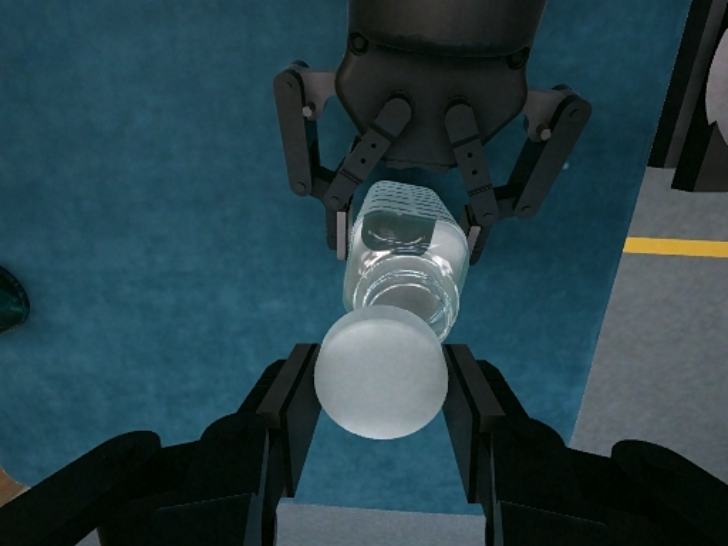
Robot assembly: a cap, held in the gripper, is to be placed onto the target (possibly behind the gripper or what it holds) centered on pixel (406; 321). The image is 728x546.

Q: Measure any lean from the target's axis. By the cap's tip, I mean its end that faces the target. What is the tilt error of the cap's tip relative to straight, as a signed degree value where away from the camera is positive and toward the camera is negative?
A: +7°

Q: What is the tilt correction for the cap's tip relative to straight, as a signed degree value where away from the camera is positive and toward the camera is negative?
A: -7°

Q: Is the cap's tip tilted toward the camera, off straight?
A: No.

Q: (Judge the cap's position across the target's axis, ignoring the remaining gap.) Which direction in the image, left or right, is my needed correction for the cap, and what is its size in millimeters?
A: Right, 9 mm

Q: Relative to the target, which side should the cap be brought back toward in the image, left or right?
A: Right
